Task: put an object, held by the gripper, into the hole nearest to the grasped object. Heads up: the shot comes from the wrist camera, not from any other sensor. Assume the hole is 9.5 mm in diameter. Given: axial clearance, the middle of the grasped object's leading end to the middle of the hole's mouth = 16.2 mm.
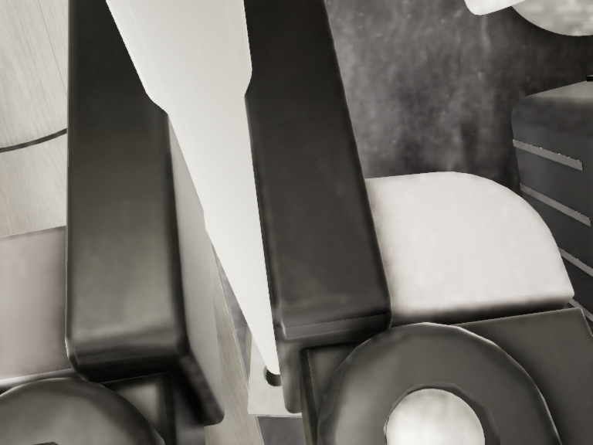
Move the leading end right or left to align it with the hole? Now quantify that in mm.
left, 1 mm
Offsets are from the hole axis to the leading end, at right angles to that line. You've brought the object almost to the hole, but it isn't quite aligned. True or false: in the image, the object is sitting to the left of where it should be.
False
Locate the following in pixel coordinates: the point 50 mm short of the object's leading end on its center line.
[271, 340]
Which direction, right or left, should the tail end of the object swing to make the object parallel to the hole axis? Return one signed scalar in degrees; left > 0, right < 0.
1
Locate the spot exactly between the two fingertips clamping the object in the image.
[203, 18]
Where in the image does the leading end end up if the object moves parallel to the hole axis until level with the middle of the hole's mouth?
[279, 366]
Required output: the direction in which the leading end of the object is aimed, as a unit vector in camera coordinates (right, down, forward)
[0.00, 0.31, 0.95]
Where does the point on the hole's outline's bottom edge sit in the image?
[276, 386]
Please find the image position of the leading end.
[277, 362]
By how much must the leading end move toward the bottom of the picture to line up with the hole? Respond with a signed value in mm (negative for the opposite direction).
2
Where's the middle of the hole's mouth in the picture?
[276, 372]
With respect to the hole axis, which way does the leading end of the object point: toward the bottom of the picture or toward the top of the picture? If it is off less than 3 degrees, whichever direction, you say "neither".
neither
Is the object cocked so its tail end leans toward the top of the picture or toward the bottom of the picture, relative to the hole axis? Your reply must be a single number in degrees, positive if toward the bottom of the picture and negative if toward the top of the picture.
-1
